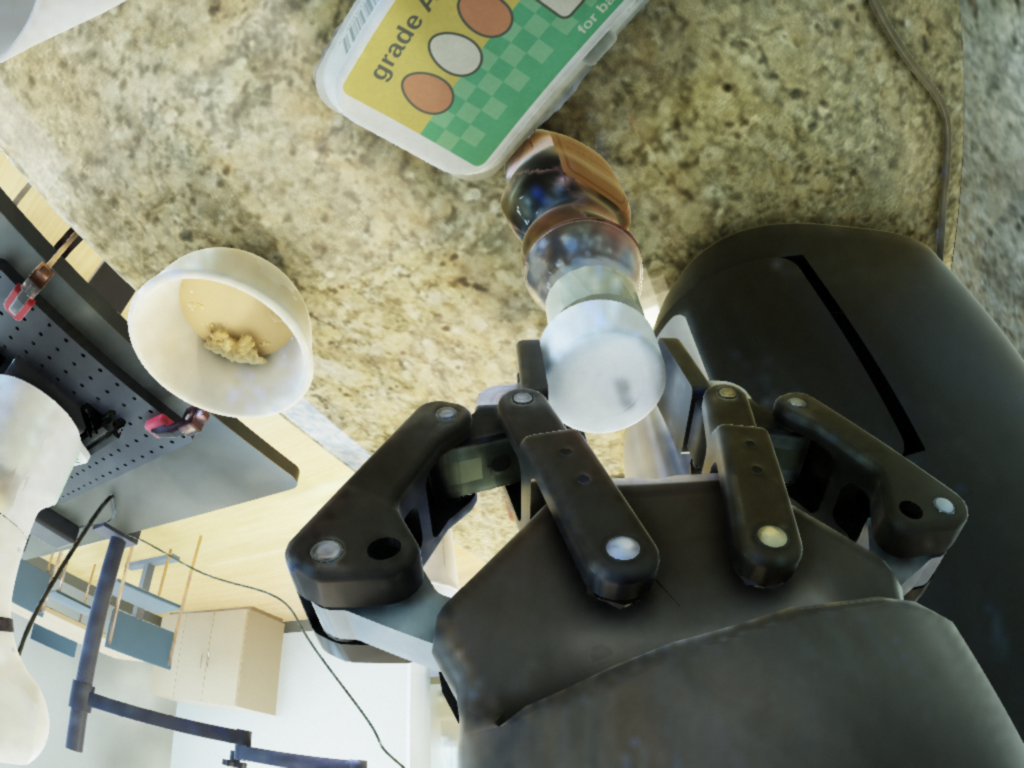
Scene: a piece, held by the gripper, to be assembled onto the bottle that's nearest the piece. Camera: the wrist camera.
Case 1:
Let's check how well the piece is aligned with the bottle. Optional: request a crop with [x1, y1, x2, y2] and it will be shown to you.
[510, 220, 700, 410]
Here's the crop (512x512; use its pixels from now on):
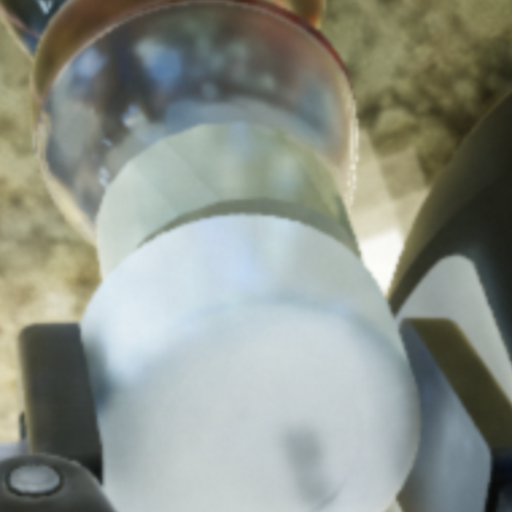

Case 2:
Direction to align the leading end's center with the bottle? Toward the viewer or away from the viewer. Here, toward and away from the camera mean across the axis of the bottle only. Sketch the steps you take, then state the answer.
Leading end at [235, 362], bottle at [238, 301]
Gap along the axis ≈ 13.7 mm
Pushed straight on, it lands at [218, 288]
Its miss has a component of 17.3 px toward the viewer
Scale that way ≈ 5.42 px/mm
Offset = 17.3 / 5.42 = 3.2 mm
So: away

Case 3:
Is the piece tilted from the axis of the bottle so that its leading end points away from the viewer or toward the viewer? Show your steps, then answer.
If it were straight, the piece would be seen about 47° from end-on
It's seen about 32° from end-on
Its rear end leans 47 - 32 = 15° toward the viewer, so its leading end points away from the viewer
So: away
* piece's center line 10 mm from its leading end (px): [246, 404]
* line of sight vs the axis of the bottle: 44°
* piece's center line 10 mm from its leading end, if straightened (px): [249, 421]
